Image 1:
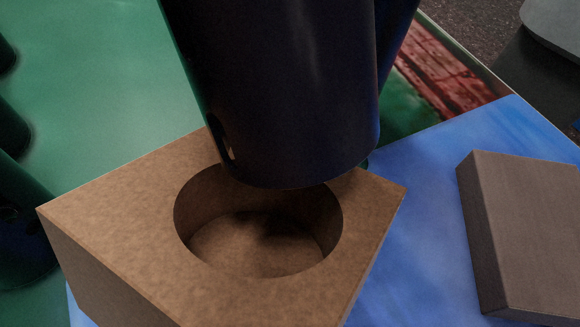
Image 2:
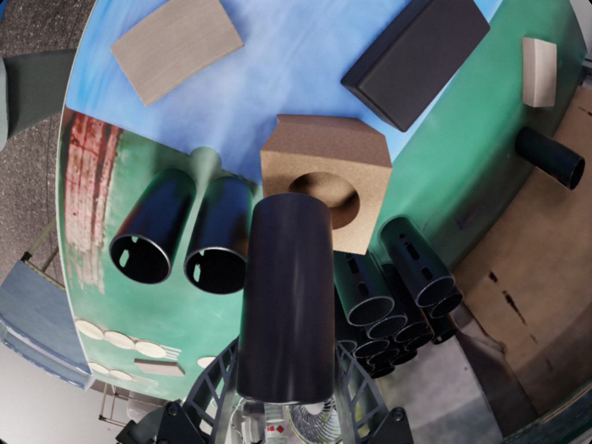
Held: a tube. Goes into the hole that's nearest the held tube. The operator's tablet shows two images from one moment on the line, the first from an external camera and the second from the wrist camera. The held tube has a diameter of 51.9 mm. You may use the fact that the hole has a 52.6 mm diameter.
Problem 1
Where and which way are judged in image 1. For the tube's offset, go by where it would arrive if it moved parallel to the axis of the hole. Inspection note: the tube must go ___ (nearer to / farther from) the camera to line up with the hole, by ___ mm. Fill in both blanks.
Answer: Nearer to, 16.1 mm
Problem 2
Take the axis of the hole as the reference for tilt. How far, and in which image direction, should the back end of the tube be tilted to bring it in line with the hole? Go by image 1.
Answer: 19.2° to the right
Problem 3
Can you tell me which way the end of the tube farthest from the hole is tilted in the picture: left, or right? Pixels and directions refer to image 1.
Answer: Left
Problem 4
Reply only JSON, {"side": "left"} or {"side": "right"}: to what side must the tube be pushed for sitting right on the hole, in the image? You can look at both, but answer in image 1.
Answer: {"side": "left"}
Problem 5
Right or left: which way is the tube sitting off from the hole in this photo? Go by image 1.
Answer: right
